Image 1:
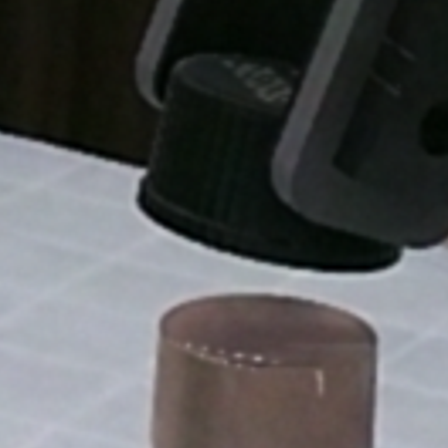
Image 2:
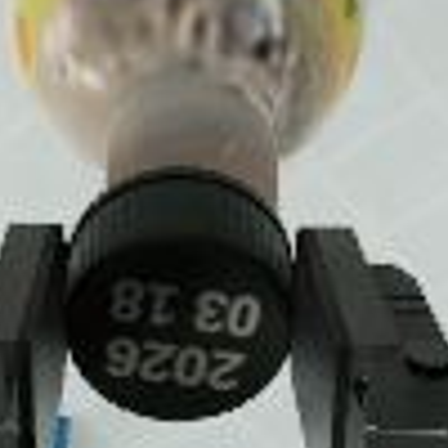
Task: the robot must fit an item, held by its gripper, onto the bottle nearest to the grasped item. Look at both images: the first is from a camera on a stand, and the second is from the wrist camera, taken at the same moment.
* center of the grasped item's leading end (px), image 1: (268, 229)
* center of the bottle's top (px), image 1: (268, 331)
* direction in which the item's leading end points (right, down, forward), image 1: [-0.21, 0.94, 0.26]
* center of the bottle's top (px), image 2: (192, 210)
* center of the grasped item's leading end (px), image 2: (179, 265)
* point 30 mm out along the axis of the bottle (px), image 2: (196, 363)
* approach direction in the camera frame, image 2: [-0.01, -0.55, 0.84]
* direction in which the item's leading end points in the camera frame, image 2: [0.00, -0.41, 0.91]
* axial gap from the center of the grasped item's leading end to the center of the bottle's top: 11.7 mm
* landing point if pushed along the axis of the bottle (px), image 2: (178, 211)
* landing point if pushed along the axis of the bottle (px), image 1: (261, 325)

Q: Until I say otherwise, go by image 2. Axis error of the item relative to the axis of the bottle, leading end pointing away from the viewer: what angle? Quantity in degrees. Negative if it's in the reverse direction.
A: 9

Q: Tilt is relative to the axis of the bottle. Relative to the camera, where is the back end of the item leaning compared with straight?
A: Toward the camera

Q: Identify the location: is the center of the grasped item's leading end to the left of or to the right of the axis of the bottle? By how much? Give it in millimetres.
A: left, 2.0 mm

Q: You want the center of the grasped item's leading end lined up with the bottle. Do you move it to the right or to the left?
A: right

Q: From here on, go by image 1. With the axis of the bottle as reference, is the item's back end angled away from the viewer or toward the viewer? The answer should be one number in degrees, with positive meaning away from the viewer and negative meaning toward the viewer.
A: 5

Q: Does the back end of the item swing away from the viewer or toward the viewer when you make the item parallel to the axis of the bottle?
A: toward
